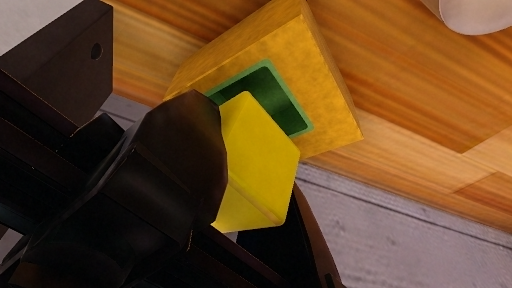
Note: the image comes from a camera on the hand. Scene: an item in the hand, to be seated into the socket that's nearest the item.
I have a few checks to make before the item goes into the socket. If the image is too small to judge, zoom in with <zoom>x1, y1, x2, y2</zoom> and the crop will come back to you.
<zoom>130, 10, 370, 250</zoom>
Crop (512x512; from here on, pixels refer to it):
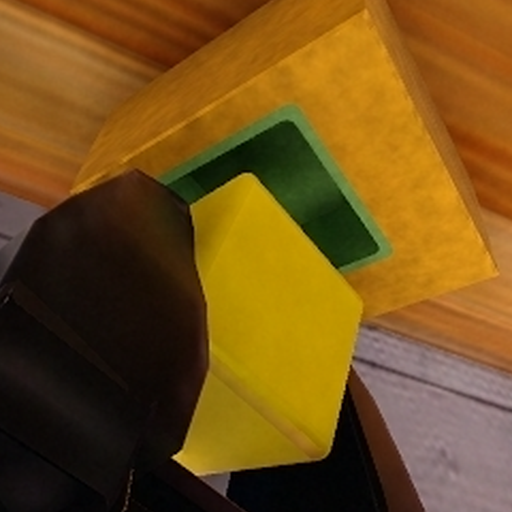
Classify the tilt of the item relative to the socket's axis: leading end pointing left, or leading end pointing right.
right
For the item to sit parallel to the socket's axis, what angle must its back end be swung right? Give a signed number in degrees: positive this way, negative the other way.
12
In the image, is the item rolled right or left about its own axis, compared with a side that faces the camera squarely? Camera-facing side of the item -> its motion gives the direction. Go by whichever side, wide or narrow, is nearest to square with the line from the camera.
right
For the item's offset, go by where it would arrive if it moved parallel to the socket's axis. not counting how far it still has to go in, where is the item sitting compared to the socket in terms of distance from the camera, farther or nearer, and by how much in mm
farther, 1.4 mm
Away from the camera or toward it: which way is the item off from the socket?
away
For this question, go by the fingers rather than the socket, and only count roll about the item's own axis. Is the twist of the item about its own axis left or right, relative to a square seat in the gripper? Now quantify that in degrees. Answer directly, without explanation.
left, 1°
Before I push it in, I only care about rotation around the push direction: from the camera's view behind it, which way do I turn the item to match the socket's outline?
Clockwise
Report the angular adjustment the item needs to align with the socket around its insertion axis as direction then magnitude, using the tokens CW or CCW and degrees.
CW 7
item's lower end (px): (248,266)
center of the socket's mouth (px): (264,226)
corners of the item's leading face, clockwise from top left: (136,235), (251,164), (368,299), (246,339)
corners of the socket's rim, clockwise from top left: (139,199), (290,116), (382,251), (245,304)
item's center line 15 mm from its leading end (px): (219,333)
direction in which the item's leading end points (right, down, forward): [0.28, -0.70, 0.66]
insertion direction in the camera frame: [0.07, -0.74, 0.67]
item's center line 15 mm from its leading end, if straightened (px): (239,337)
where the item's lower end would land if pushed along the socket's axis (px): (253,230)
